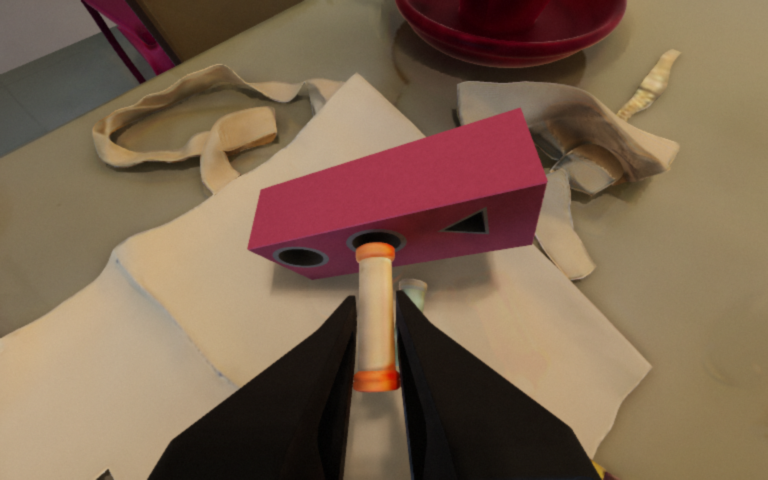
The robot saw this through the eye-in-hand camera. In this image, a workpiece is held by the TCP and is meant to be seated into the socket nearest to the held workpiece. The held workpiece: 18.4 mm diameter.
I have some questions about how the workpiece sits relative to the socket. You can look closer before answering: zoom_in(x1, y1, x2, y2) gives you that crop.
zoom_in(260, 200, 520, 460)
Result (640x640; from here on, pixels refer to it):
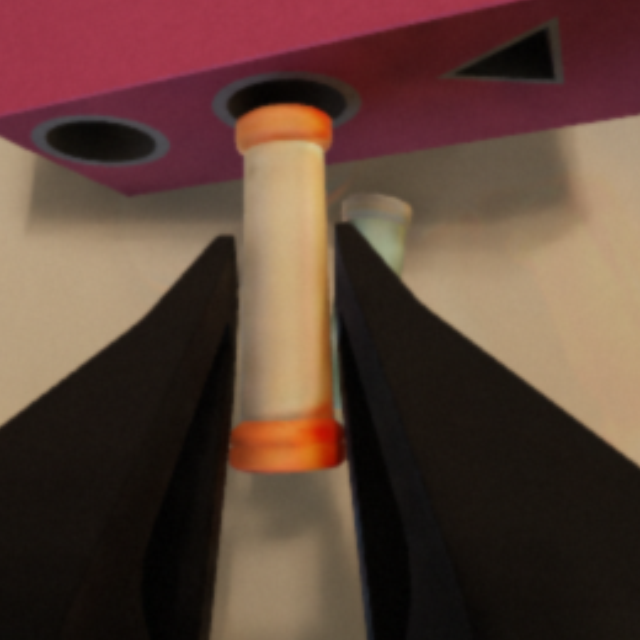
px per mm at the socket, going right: 4.9
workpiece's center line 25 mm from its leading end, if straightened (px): [284, 250]
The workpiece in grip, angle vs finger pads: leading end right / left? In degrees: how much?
0.3 degrees left
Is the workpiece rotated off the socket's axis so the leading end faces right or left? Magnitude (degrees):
0.4 degrees left
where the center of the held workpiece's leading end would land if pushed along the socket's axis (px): [283, 94]
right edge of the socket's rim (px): [346, 106]
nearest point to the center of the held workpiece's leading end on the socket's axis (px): [287, 132]
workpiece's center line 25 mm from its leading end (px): [285, 251]
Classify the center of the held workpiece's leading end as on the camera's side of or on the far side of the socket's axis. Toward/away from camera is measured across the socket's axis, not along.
camera's side
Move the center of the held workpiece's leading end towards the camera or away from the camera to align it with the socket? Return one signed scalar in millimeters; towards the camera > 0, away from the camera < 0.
-5.8
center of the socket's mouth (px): [286, 106]
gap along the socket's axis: 5.7 mm
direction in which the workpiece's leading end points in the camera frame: [-0.03, -0.91, 0.42]
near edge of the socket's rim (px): [286, 78]
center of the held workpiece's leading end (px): [283, 120]
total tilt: 1.6 degrees
